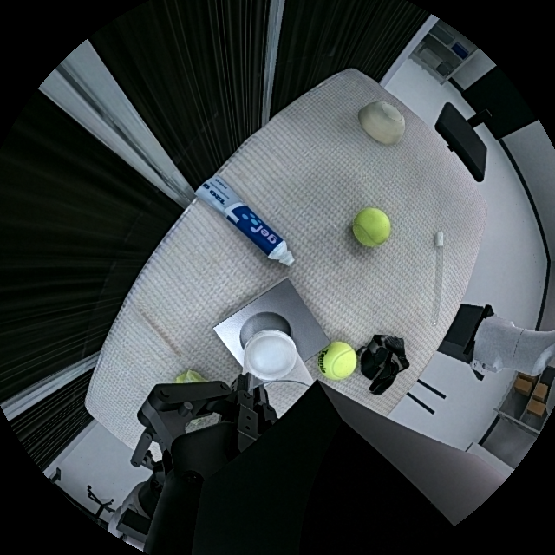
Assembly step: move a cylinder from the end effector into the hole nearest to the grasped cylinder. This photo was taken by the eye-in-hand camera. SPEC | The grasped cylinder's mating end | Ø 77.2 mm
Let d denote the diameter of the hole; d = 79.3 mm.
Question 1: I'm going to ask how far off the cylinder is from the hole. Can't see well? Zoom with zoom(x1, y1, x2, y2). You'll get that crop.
zoom(220, 290, 370, 440)
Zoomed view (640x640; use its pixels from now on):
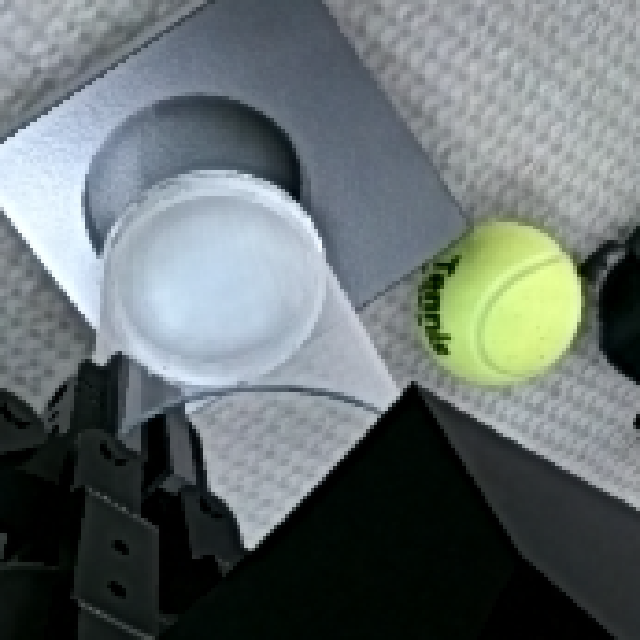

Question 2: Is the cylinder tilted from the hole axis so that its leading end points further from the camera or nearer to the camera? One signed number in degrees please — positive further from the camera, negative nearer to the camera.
-1

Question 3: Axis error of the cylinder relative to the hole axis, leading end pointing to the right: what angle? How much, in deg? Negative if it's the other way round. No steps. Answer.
0

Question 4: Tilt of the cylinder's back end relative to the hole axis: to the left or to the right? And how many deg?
0 degrees

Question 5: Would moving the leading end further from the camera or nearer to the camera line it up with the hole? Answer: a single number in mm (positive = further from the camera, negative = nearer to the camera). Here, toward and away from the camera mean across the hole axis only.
-23.1

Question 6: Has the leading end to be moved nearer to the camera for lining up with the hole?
Yes

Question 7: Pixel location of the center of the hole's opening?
[198, 206]

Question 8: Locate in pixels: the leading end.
[212, 275]

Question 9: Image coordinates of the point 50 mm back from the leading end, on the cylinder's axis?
[225, 341]

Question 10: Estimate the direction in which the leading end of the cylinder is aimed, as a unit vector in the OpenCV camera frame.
[-0.10, -0.04, 0.99]

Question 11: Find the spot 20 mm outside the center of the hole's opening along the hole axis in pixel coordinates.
[201, 224]

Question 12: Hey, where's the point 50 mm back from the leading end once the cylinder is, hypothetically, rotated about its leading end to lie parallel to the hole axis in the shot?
[224, 338]

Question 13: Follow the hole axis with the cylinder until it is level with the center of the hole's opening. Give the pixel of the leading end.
[211, 267]
